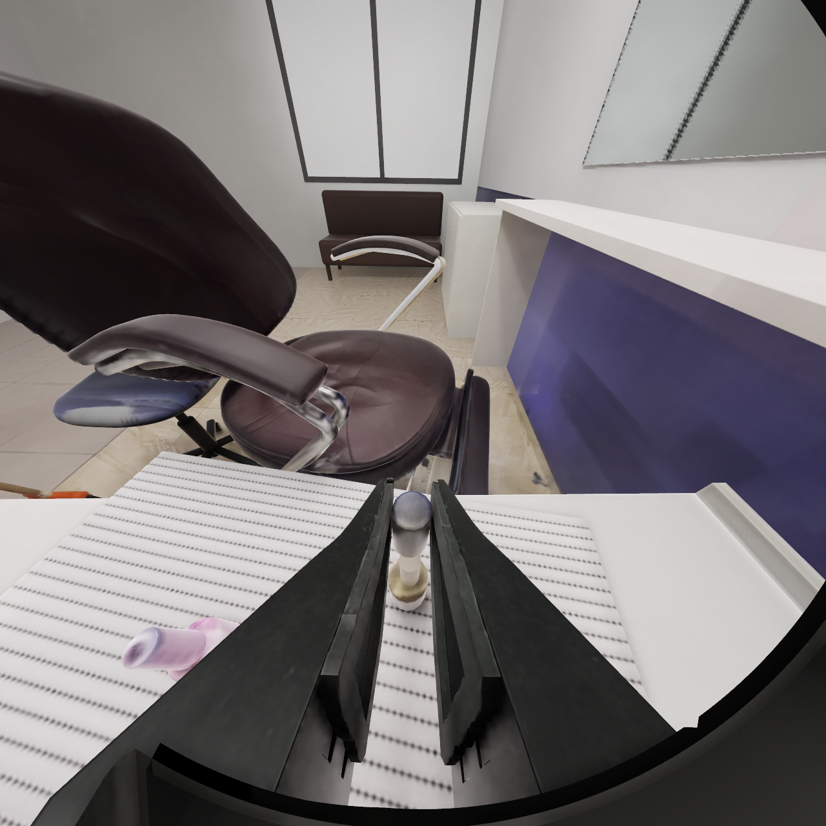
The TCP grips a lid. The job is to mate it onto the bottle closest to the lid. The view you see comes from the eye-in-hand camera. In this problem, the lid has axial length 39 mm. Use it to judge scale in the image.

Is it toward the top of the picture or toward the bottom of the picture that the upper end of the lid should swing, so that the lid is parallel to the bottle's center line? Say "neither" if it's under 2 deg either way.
Up
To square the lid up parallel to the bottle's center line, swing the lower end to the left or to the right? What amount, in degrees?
Right, 1 deg
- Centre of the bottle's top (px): (410, 559)
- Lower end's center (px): (409, 539)
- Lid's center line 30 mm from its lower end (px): (411, 517)
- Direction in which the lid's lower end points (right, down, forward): [-0.03, 0.65, 0.76]
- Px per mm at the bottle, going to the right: 1.8
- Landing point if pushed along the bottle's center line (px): (409, 560)
